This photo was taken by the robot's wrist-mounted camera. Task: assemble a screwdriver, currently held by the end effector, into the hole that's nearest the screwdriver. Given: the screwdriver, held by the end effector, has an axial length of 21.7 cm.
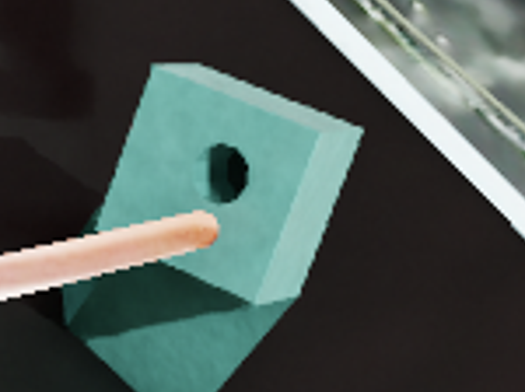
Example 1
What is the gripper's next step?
Move the screwdriver 8.3 mm toward the top of the picture and 2.3 mm to the near side. Then push it straight in.
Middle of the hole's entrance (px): x=220, y=174
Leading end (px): x=201, y=229
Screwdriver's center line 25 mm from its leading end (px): x=132, y=241
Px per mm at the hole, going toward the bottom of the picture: 6.3
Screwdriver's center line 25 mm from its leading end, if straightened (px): x=130, y=240
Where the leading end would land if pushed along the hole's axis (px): x=213, y=227
